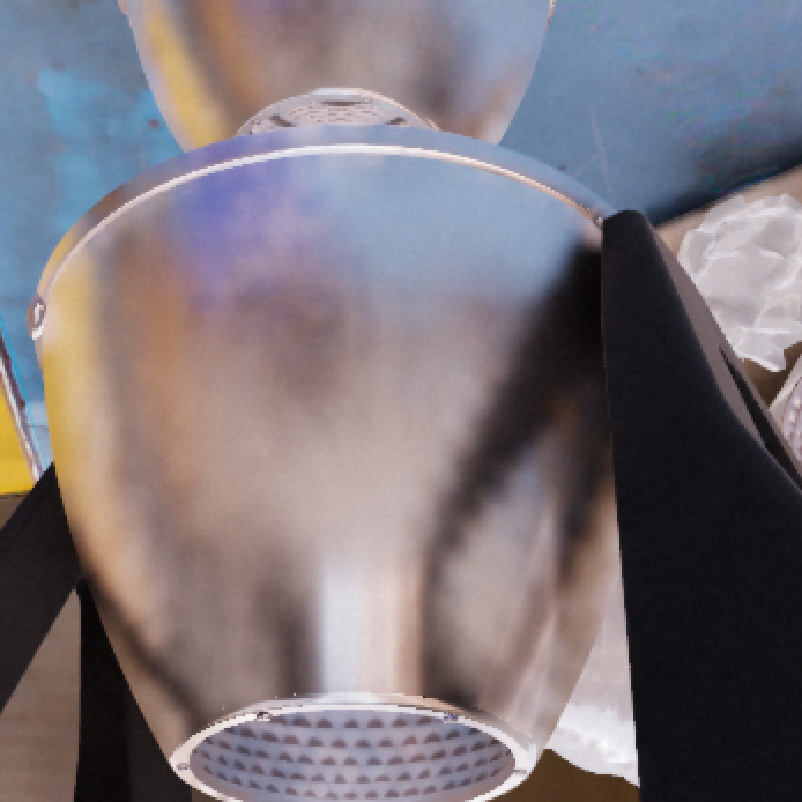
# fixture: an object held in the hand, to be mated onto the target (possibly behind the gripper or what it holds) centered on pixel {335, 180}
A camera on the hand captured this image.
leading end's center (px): x=349, y=352
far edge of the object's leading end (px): x=346, y=506
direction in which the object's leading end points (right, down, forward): [0.01, -0.73, 0.68]

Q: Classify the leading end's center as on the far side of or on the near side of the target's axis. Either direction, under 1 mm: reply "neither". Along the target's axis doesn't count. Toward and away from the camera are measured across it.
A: near side

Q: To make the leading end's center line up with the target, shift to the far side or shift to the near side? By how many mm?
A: 3 mm to the far side

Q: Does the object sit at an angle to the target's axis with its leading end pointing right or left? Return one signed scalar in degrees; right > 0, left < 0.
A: 0
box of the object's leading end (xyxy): [35, 122, 665, 505]
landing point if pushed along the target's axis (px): x=350, y=165
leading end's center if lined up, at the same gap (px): x=332, y=367
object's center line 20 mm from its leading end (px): x=350, y=510
